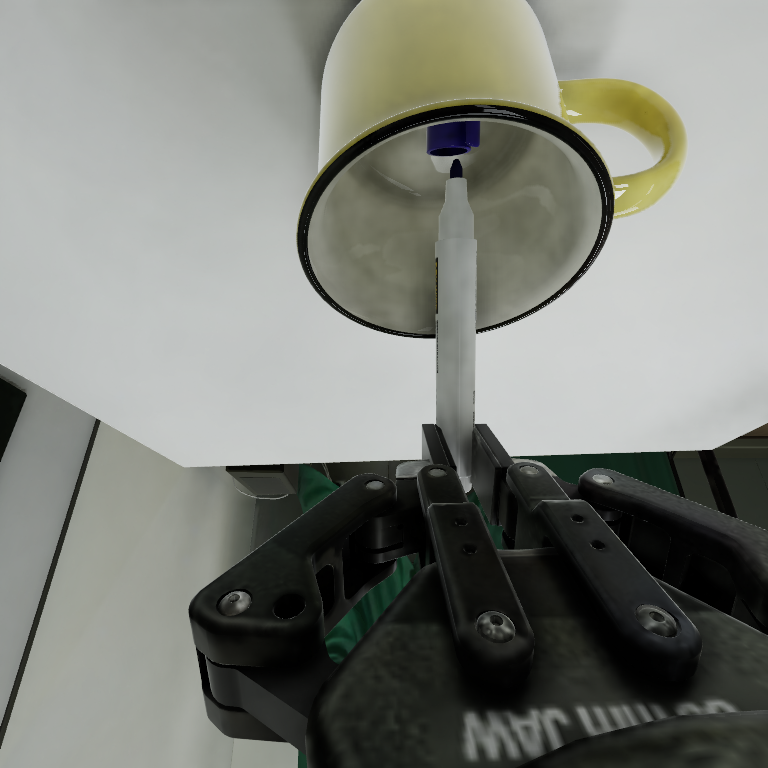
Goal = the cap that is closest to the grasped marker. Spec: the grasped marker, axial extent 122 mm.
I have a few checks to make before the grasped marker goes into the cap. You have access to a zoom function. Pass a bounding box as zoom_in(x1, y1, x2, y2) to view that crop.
zoom_in(410, 120, 530, 240)
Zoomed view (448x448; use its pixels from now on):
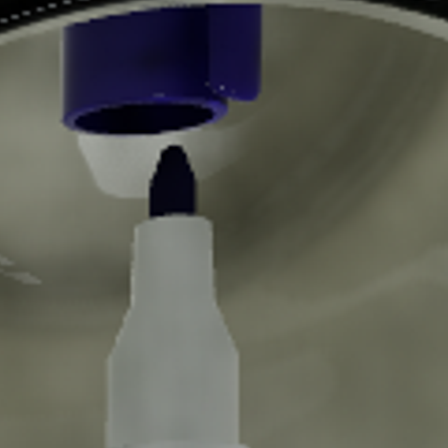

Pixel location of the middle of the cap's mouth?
(144, 119)

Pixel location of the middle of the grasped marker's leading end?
(173, 144)

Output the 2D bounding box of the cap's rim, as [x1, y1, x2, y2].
[73, 102, 214, 134]

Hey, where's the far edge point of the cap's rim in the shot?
(144, 134)

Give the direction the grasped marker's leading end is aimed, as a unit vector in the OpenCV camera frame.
[-0.02, -0.99, -0.13]

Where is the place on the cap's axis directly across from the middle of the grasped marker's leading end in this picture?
(143, 146)

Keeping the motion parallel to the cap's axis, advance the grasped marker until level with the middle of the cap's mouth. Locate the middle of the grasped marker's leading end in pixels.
(173, 116)

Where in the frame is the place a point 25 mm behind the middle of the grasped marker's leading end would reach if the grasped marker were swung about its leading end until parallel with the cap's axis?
(166, 423)

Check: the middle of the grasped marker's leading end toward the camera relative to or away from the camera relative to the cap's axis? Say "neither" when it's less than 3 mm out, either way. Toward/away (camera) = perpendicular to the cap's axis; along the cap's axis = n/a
neither

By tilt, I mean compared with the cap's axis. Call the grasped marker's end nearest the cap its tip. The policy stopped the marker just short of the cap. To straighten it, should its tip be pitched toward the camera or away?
Its tip should be pitched toward the camera.

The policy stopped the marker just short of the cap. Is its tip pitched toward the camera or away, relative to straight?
Its tip is pitched away from the camera.

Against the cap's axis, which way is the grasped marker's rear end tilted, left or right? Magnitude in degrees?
right, 1°
